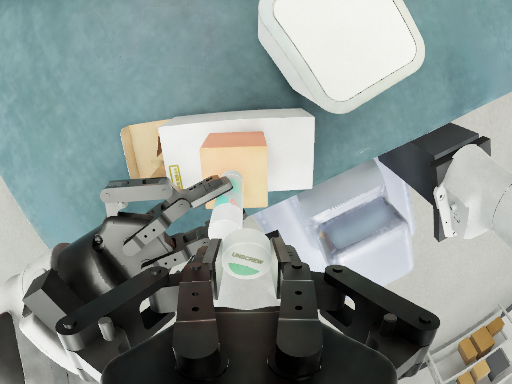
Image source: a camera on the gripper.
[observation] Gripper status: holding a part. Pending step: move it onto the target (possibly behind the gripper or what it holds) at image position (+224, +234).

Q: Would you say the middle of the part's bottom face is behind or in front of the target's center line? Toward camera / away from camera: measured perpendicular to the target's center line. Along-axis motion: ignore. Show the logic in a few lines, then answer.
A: Leading end at (246, 248), target at (224, 234)
Gap along the axis ≈ 17.9 mm
Pushed straight on, it lands at (246, 232)
Its miss has a component of 4.2 px toward the viewer
Scale that way ≈ 1.15 px/mm
Offset = 4.2 / 1.15 = 3.7 mm
Answer: In front

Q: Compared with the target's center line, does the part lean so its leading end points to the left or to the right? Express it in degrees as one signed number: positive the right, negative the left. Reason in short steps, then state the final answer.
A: Leading end at (246, 248)
10 mm back along its center line: (246, 258)
If it were straight, that would be at (246, 258)
The difference has a component of 0.2 px to the right
At about 1.63 px/mm, that's 0.2 / 1.63 = 0.1 mm
Its back end leans asin(0.1 / 10) = 1° that way, so its leading end points to the left
Answer: -1

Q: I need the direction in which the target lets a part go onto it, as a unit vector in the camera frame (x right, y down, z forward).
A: [-0.02, -0.44, 0.90]

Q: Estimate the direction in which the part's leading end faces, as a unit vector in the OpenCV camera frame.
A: [-0.04, -0.45, 0.89]

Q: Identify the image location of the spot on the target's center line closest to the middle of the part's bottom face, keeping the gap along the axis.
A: (222, 250)

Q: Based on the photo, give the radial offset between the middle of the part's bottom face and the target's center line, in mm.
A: 15.8

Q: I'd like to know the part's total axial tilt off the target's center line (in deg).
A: 1
